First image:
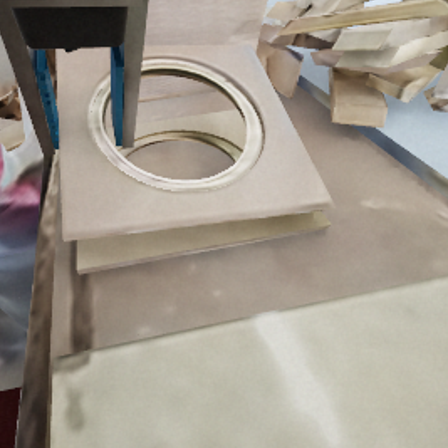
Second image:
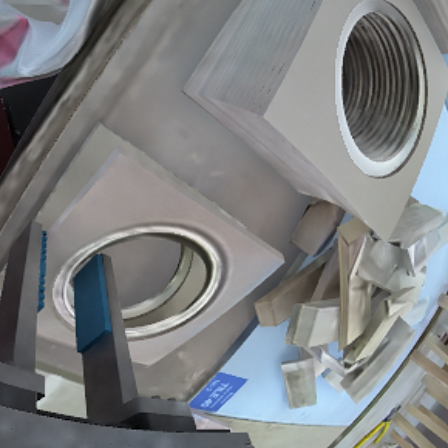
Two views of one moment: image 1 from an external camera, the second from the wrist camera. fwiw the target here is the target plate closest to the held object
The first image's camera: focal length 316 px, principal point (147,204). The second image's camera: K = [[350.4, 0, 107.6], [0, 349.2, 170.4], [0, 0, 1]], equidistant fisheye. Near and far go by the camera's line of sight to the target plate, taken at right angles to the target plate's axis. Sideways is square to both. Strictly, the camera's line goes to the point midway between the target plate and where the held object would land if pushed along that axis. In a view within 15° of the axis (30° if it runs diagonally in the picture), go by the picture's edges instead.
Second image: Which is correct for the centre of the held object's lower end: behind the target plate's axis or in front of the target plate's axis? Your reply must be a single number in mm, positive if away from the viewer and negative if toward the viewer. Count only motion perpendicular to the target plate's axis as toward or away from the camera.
0
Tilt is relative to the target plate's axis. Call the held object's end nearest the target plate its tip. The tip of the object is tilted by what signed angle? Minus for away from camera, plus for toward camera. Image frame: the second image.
+14.3°
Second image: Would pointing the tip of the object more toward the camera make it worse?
Yes
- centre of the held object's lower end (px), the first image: (176,123)
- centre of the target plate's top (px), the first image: (177,168)
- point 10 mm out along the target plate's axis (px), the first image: (177,155)
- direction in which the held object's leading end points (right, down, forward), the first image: [-0.09, 0.50, 0.86]
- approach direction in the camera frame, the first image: [0.07, 0.72, 0.69]
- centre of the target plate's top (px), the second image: (125,262)
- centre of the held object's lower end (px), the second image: (137,288)
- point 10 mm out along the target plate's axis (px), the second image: (129,270)
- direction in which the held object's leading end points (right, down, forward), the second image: [-0.10, -0.50, 0.86]
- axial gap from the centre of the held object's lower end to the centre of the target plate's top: 32 mm
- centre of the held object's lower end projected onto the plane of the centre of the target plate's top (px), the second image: (124,263)
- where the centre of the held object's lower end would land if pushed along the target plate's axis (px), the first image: (176,169)
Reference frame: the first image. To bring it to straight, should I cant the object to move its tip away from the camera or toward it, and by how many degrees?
Tip toward the camera, 15.9°
